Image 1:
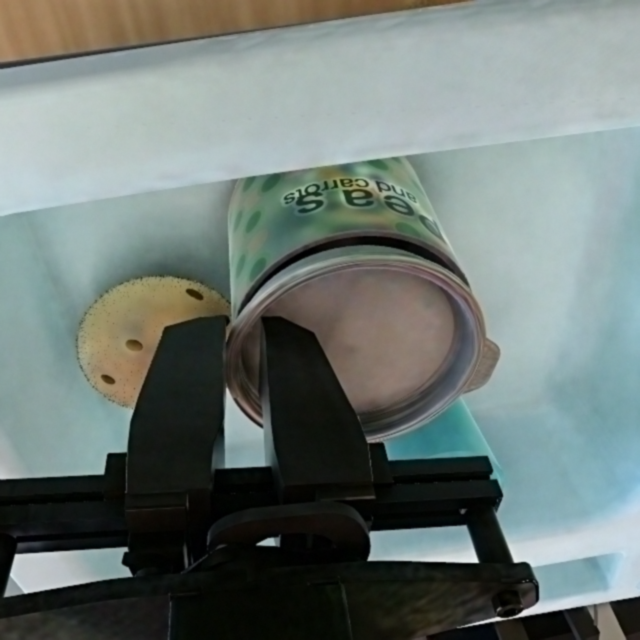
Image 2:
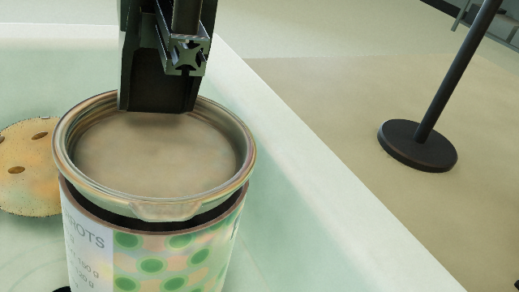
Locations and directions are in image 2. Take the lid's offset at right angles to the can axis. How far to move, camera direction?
1 mm toward the camera.
